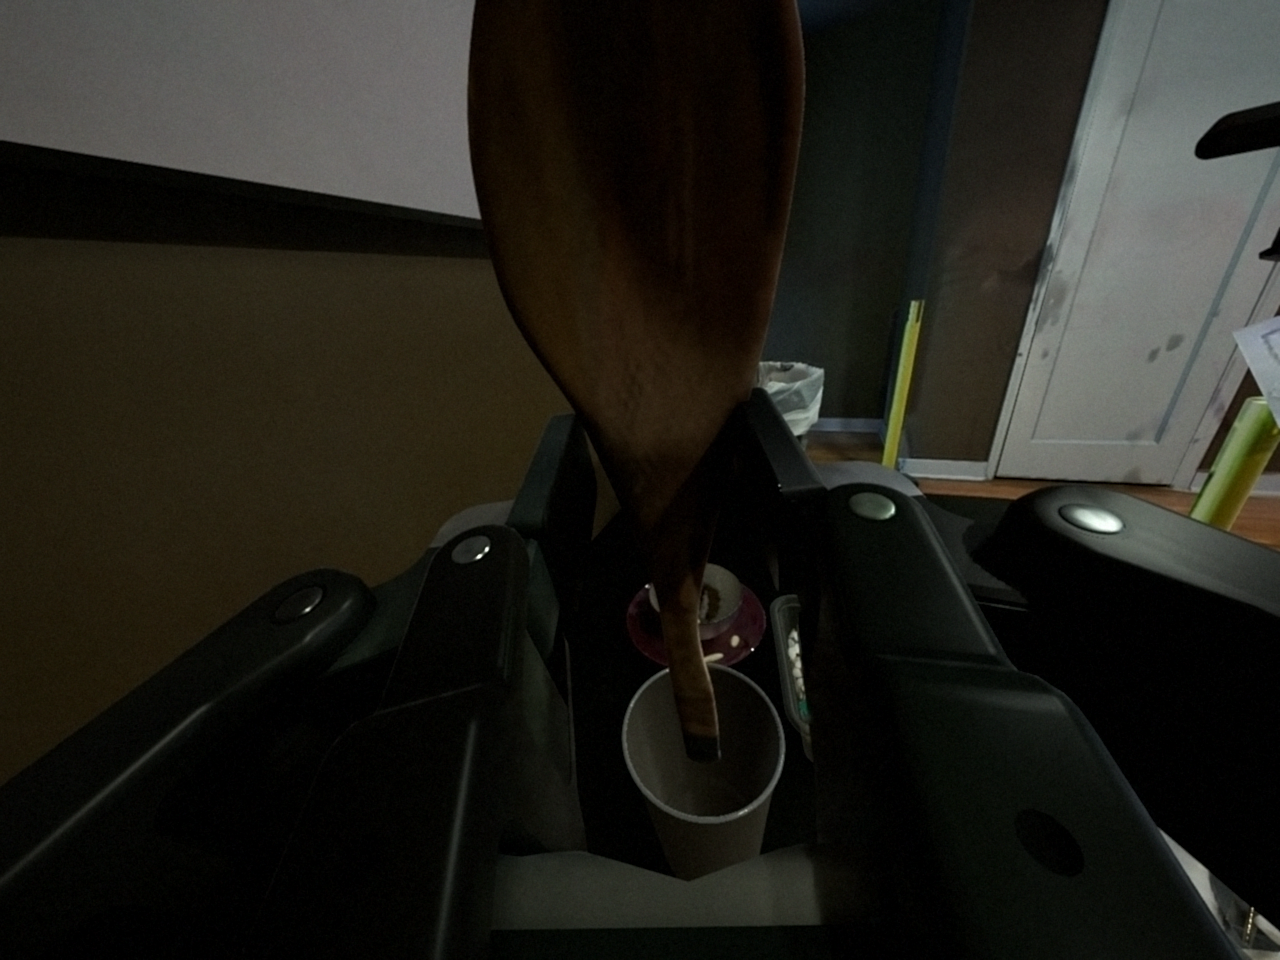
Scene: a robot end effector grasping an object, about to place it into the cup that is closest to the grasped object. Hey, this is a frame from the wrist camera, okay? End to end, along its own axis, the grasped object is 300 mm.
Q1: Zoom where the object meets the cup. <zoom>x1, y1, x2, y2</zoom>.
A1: <zoom>520, 500, 980, 960</zoom>
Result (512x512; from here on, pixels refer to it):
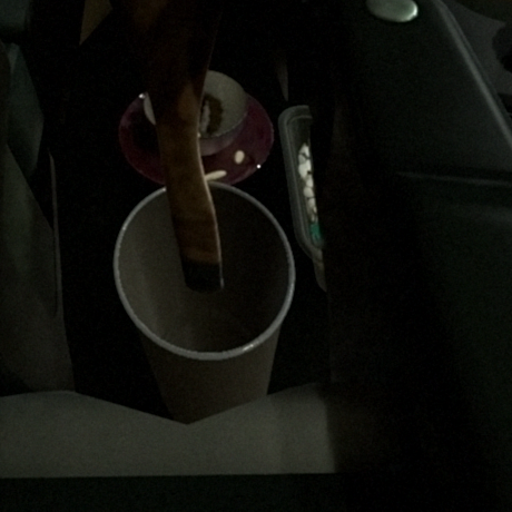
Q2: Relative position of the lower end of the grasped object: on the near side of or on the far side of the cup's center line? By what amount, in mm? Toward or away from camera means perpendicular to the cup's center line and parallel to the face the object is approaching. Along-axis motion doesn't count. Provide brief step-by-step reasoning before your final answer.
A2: Lower end at (206, 288), cup at (200, 252)
Gap along the axis ≈ 0.8 mm
Pushed straight in, it lands at (206, 289)
Its miss has a component of 36.3 px to the near side
Scale that way ≈ 1.9 px/mm
Offset = 36.3 / 1.9 = 19.1 mm
Final answer: Near side, 19.1 mm
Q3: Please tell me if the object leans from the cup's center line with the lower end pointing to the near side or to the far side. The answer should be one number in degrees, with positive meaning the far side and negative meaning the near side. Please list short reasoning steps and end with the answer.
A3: If it were straight, the object would be seen about 31° from end-on
It's seen about 15° from end-on
Its tail end leans 31 - 15 = 16° to the near side, so its lower end points to the far side
Final answer: 16
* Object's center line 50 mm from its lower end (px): (202, 252)
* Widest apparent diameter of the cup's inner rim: 177 px
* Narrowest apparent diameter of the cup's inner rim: 164 px
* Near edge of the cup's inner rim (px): (208, 352)
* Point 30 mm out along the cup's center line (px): (197, 215)
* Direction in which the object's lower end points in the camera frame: [0.14, 0.76, 0.63]
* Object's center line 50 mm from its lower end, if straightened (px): (201, 221)
